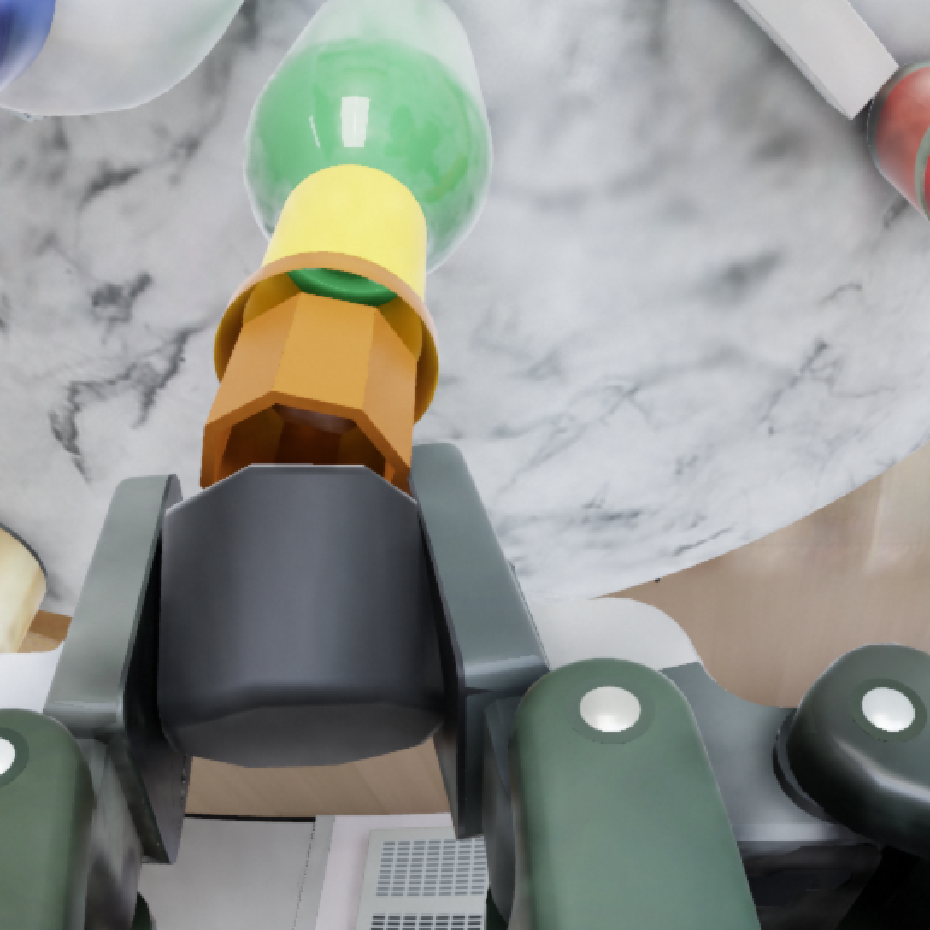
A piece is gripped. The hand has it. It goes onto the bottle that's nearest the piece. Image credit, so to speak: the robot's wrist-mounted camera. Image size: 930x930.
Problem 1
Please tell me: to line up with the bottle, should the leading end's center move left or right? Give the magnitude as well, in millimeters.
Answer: left, 0.5 mm
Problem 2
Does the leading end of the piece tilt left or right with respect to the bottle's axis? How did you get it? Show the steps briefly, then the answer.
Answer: Leading end at (294,528)
20 mm back along its center line: (305,724)
If it were straight, that would be at (254,702)
The difference has a component of 57.0 px right
At about 11.77 px/mm, that's 57.0 / 11.77 = 4.8 mm
Its tail end leans asin(4.8 / 20) = 14° that way, so its leading end points left
So: left
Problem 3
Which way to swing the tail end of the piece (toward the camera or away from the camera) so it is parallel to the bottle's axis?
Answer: toward
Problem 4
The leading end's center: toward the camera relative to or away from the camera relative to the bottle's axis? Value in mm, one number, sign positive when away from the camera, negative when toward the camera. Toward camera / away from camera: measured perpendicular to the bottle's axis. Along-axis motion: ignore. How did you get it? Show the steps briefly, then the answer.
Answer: Leading end at (294,528), bottle at (300,478)
Gap along the axis ≈ 4.2 mm
Pushed straight on, it lands at (300,498)
Its miss has a component of 20.1 px away from the camera
Scale that way ≈ 6.92 px/mm
Offset = 20.1 / 6.92 = 2.9 mm
So: 2.9
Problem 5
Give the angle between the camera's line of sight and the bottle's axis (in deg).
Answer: 45°
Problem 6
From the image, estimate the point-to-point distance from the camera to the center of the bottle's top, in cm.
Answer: 7.9 cm
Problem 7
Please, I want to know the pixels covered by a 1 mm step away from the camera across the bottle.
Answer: 7.1
